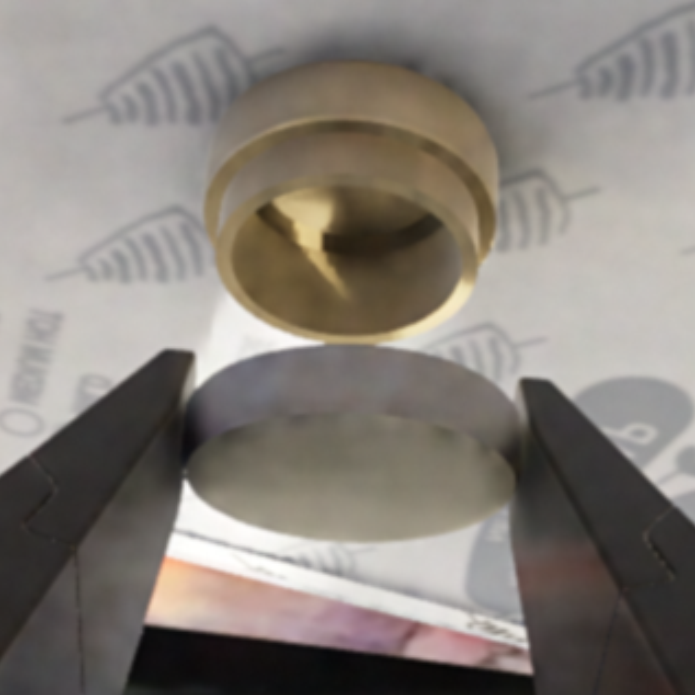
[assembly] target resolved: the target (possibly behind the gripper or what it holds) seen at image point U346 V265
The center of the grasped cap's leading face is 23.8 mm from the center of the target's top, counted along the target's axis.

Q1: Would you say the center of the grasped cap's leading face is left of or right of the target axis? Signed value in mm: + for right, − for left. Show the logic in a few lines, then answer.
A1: Leading end at (352, 419), target at (346, 265)
Gap along the axis ≈ 23.8 mm
Pushed straight on, it lands at (361, 266)
Its miss has a component of 14.7 px right
Scale that way ≈ 7.83 px/mm
Offset = 14.7 / 7.83 = 1.9 mm
Final answer: 1.9
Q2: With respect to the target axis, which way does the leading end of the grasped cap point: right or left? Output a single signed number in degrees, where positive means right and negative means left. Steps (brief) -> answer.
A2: Leading end at (352, 419)
10 mm back along its center line: (349, 499)
If it were straight, that would be at (349, 492)
The difference has a component of 1.2 px right
At about 8.75 px/mm, that's 1.2 / 8.75 = 0.1 mm
Its tail end leans asin(0.1 / 10) = 1° that way, so its leading end points left
Final answer: -1
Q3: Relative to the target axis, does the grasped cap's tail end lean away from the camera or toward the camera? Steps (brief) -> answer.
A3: If it were straight, the grasped cap would be seen about 55° from end-on
It's seen about 65° from end-on
Its tail end leans 65 - 55 = 10° away from the camera, so its leading end points toward the camera
Final answer: away
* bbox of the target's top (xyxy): [214, 173, 479, 345]
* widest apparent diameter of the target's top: 264 px
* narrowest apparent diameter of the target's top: 171 px
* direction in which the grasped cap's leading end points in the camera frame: [0.03, -0.86, 0.51]
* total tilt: 10°
